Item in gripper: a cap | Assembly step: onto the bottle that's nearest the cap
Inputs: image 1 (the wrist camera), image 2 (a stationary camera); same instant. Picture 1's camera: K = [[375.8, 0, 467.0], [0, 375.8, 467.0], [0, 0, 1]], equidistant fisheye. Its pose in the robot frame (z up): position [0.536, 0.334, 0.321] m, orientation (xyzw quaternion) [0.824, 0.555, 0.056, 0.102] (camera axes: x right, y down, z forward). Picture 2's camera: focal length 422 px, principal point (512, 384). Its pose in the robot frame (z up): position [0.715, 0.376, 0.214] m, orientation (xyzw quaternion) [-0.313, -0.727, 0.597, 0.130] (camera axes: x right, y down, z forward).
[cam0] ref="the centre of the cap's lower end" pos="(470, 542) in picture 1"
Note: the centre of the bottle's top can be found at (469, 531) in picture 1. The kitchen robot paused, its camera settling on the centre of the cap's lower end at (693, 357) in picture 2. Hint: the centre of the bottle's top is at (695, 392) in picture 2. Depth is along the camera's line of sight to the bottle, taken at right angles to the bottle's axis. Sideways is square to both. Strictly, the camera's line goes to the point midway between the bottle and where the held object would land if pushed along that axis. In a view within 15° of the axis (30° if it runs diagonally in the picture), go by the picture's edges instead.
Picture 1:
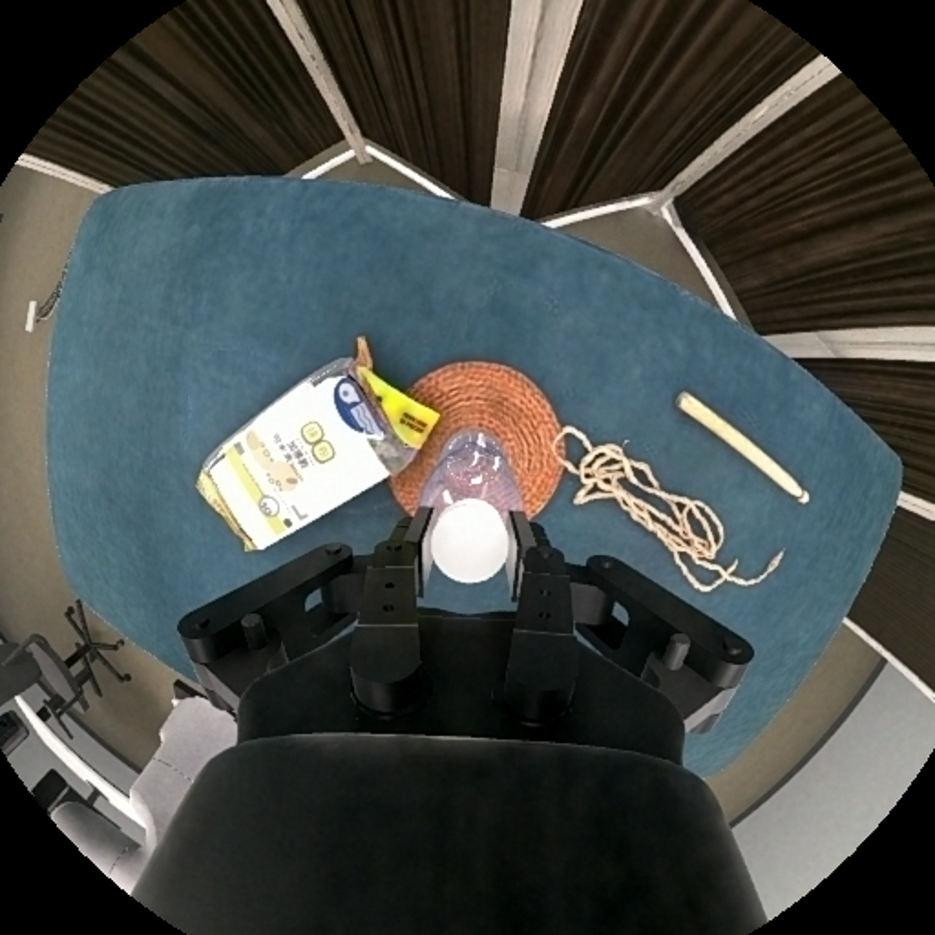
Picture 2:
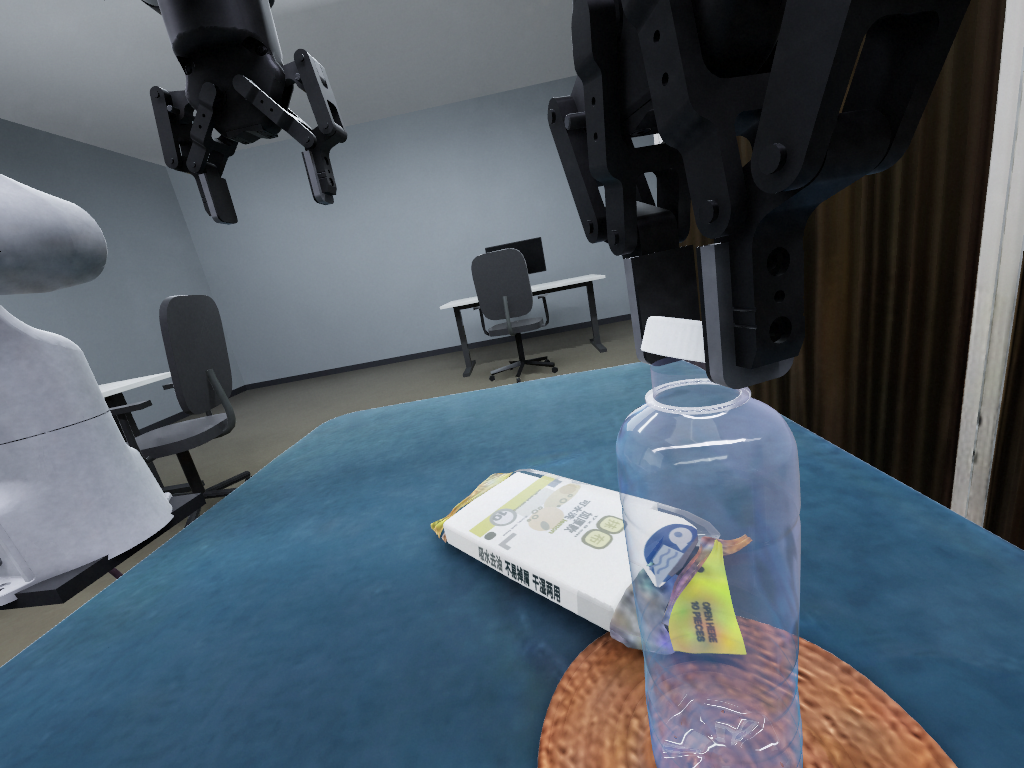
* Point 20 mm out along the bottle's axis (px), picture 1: (469, 551)
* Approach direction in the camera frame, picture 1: [0.02, -0.23, 0.97]
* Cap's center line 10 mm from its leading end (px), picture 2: (700, 325)
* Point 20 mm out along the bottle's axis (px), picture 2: (690, 330)
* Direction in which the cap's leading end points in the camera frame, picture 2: [-0.13, 0.98, 0.18]
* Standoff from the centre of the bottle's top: 12 mm
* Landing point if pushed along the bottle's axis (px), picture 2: (695, 393)
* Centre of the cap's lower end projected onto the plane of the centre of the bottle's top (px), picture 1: (470, 531)
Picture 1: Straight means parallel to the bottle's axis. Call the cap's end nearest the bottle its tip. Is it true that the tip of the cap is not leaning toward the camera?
Yes
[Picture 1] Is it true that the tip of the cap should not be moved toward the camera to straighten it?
No
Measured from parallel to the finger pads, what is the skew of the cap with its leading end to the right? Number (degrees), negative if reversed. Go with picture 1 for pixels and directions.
0
